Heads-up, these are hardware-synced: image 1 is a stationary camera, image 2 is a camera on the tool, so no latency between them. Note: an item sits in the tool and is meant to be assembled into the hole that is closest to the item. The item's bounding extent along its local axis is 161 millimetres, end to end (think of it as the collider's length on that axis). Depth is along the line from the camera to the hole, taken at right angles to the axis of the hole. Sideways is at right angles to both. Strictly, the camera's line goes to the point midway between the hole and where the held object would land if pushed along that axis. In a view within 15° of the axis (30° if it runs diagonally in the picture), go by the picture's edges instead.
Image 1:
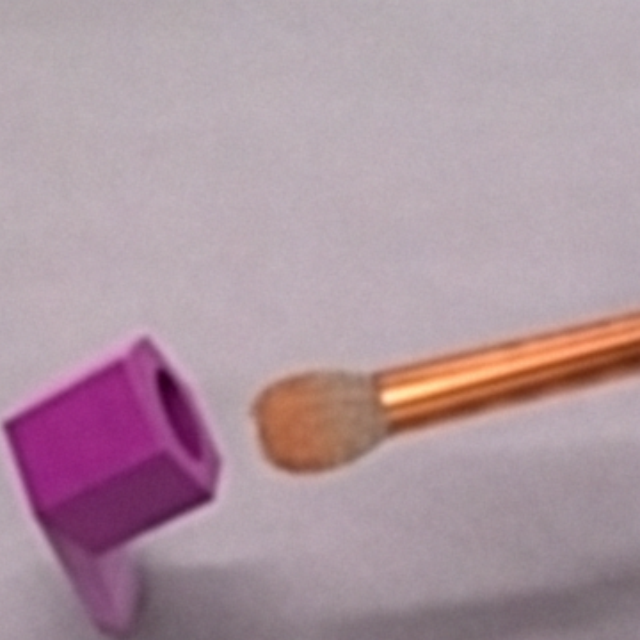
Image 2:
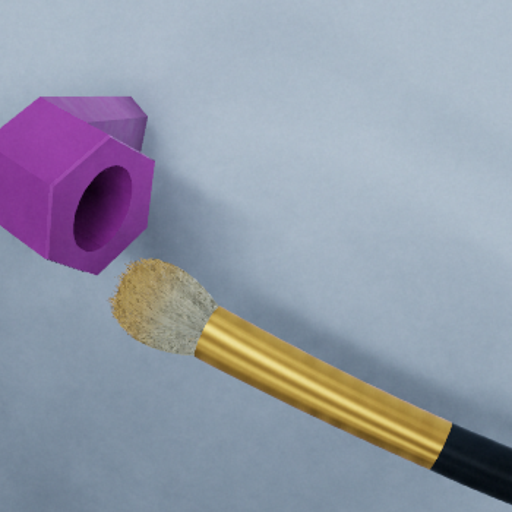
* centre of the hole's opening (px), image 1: [179, 414]
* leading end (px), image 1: [250, 434]
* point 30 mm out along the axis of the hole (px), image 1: [399, 300]
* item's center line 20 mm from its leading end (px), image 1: [415, 395]
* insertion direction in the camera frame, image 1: [-0.87, 0.44, 0.21]
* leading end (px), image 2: [117, 279]
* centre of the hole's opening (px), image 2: [103, 209]
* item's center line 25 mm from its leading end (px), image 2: [267, 361]
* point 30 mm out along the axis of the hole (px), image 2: [253, 297]
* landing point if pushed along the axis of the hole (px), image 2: [82, 256]
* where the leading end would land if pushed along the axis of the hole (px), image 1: [191, 463]
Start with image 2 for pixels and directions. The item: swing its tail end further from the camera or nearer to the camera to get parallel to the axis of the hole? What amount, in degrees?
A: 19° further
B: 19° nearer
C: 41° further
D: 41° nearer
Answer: B
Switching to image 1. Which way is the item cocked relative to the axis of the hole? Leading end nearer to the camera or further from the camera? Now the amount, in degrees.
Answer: 14° nearer
